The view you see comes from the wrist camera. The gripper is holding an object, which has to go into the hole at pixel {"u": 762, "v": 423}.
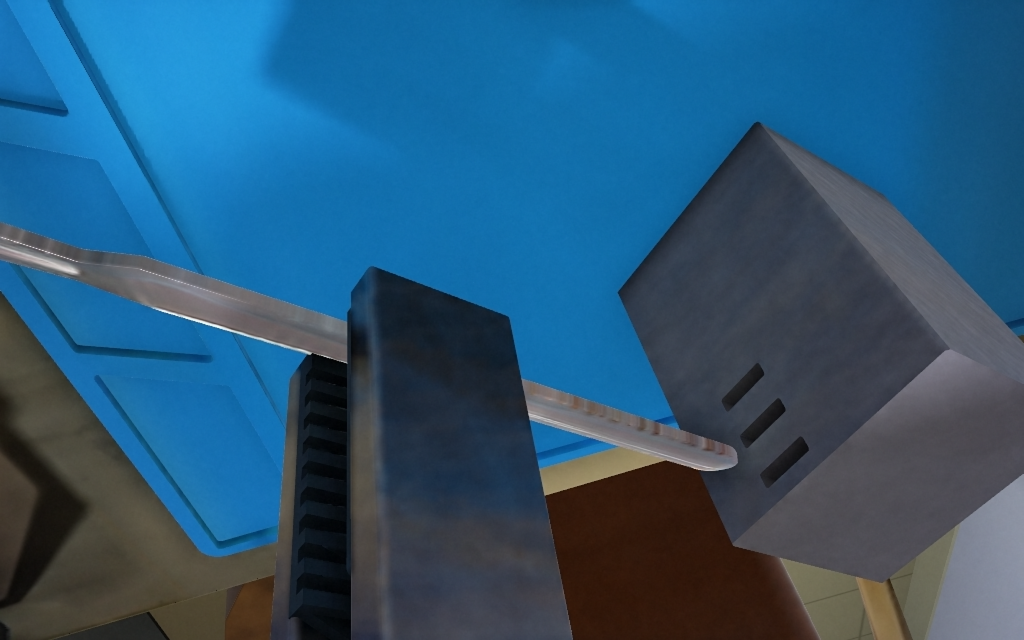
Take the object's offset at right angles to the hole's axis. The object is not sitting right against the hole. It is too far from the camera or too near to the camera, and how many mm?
Too far from the camera, by 2.0 mm.

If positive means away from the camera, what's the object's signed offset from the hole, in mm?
+2.0 mm

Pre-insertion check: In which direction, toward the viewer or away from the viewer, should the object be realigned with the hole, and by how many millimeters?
Toward the viewer, 2.0 mm

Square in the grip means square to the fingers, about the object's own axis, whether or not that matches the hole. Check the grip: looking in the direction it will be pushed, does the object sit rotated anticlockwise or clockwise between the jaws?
It sits rotated clockwise between the jaws.

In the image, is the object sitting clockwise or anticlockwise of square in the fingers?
clockwise

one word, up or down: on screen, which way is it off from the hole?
down

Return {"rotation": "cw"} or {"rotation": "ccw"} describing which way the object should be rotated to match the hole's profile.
{"rotation": "ccw"}
